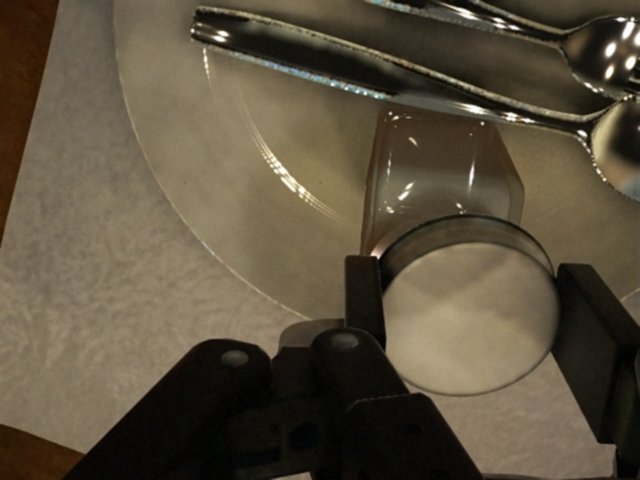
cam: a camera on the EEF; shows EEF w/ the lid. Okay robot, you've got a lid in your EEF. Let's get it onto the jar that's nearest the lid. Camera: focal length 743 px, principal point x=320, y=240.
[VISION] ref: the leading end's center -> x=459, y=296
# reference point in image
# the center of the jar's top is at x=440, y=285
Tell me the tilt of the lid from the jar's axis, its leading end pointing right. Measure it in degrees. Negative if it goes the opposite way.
-5
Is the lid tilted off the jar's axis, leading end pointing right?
No
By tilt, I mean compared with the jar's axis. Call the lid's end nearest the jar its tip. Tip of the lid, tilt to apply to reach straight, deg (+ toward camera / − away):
-7°
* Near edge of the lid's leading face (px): x=453, y=212
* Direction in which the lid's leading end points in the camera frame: [0.01, -0.47, 0.88]
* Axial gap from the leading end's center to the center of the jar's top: 7.5 mm
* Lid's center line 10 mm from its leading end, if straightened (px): x=462, y=316
